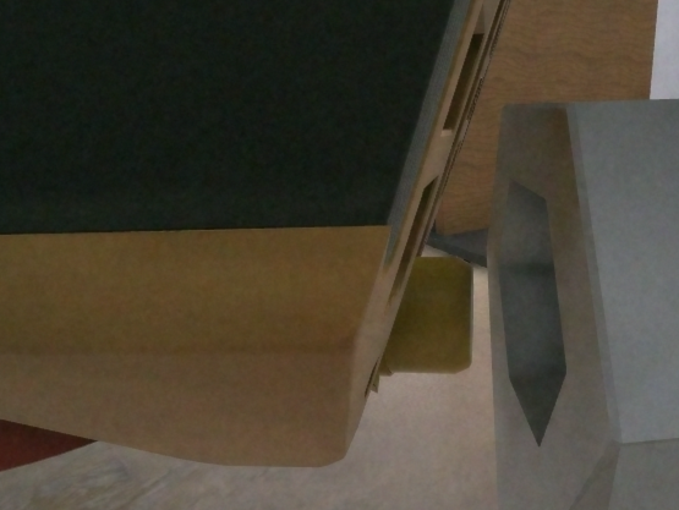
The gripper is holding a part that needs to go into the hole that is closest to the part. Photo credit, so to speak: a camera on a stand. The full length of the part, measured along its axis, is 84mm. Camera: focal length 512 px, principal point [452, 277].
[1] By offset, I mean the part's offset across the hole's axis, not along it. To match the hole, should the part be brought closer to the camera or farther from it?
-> Closer
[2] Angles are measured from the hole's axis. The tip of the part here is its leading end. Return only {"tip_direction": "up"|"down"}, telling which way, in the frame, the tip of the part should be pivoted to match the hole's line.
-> {"tip_direction": "up"}
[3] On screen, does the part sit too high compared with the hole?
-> No
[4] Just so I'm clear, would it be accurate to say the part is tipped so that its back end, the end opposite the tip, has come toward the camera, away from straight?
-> No
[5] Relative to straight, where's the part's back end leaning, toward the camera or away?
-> It's leaning away from the camera.
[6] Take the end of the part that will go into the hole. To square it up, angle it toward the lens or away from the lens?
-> Away from the lens
